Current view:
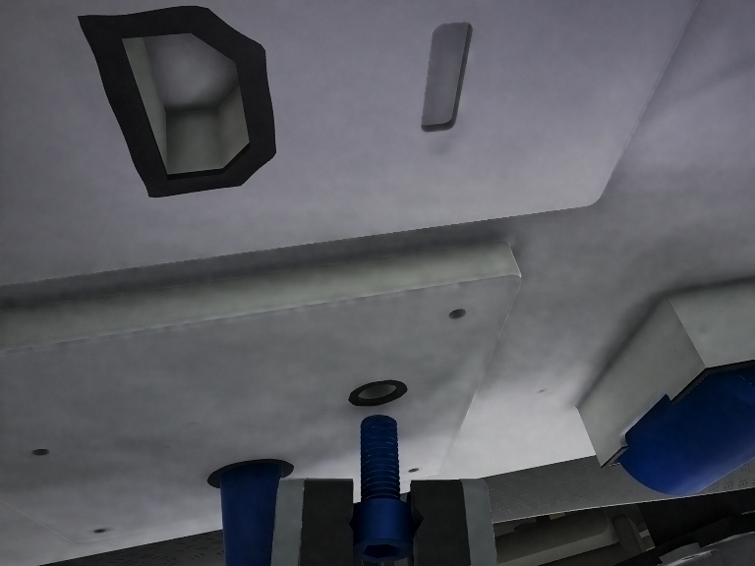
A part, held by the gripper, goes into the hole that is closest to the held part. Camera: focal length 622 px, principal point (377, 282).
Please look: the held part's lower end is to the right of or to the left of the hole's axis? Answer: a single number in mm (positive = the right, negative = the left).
-1.2
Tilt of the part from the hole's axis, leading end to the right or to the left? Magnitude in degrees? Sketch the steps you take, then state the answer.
Leading end at (378, 423)
20 mm back along its center line: (381, 511)
If it were straight, that would be at (398, 514)
The difference has a component of 15.9 px to the left
At about 4.93 px/mm, that's 15.9 / 4.93 = 3.2 mm
Its back end leans asin(3.2 / 20) = 9° that way, so its leading end points to the right
Answer: Right, 9°
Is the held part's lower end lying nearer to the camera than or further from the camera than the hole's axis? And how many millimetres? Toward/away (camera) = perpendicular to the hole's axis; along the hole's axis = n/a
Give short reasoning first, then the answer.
Leading end at (378, 423), hole at (377, 393)
Gap along the axis ≈ 3.6 mm
Pushed straight in, it lands at (375, 408)
Its miss has a component of 13.4 px further from the camera
Scale that way ≈ 1.76 px/mm
Offset = 13.4 / 1.76 = 7.6 mm
Answer: Further, 7.6 mm
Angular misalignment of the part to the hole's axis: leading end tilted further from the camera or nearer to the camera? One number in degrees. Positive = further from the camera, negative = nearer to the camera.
10
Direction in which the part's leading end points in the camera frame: [-0.02, -0.73, 0.68]
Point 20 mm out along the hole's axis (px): (398, 485)
